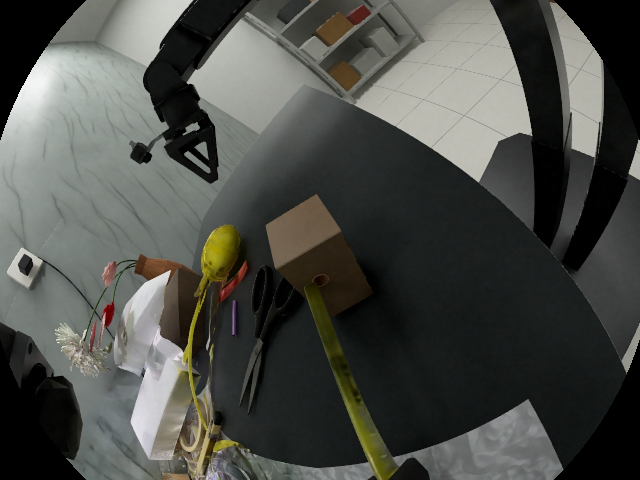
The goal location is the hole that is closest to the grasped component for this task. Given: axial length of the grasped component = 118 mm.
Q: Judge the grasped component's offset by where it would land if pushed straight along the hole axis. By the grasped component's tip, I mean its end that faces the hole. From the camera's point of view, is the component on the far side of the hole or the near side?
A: The near side
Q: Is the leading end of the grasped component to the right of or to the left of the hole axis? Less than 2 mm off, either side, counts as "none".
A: Left
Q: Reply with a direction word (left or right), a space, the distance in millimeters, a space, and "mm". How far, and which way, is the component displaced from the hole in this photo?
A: left 6 mm
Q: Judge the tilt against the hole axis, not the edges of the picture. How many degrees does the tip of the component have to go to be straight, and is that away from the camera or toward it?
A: 6°, away from the camera
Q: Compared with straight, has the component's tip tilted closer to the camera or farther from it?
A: Closer to the camera.
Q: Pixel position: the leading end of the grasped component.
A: (310, 285)
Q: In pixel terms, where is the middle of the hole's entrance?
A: (320, 280)
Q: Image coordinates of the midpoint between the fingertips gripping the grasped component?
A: (408, 467)
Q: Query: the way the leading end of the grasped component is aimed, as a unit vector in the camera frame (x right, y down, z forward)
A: [-0.31, -0.66, 0.68]
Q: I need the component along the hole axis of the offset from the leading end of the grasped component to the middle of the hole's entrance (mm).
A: 2 mm
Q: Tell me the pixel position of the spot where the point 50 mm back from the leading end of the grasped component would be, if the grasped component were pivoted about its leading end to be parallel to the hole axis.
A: (344, 370)
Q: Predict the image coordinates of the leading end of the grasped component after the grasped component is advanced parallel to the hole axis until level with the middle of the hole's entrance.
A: (309, 283)
